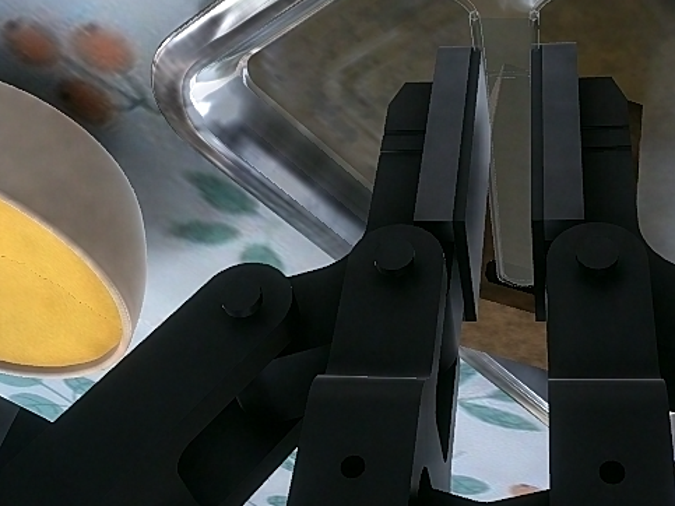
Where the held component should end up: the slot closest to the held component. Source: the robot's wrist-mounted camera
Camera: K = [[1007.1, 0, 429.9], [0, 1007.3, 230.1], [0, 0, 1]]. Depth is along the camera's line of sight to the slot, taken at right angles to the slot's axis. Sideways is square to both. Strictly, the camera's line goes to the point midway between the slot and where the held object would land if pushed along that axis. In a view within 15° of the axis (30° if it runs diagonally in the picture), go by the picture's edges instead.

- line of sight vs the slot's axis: 37°

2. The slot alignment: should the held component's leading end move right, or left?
left

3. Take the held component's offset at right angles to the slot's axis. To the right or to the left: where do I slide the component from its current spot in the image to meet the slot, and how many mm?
To the left, 1.6 mm

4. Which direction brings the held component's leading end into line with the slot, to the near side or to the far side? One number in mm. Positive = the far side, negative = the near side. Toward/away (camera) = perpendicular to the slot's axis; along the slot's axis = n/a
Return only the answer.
3.1

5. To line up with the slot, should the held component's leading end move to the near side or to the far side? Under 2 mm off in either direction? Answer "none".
far side
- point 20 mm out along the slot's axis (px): (548, 226)
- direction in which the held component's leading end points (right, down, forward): [0.11, 0.50, 0.86]
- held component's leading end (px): (523, 285)
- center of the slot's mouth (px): (519, 278)

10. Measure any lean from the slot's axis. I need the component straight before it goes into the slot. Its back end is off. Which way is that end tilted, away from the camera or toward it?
Toward the camera.

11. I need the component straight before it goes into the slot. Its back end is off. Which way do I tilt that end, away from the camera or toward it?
Away from the camera.
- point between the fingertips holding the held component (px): (508, 120)
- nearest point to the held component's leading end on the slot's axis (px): (522, 271)

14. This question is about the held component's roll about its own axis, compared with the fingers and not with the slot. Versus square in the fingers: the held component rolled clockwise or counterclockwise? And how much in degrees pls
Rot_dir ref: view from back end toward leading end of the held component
2° clockwise
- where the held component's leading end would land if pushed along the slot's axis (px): (520, 291)
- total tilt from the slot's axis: 20°
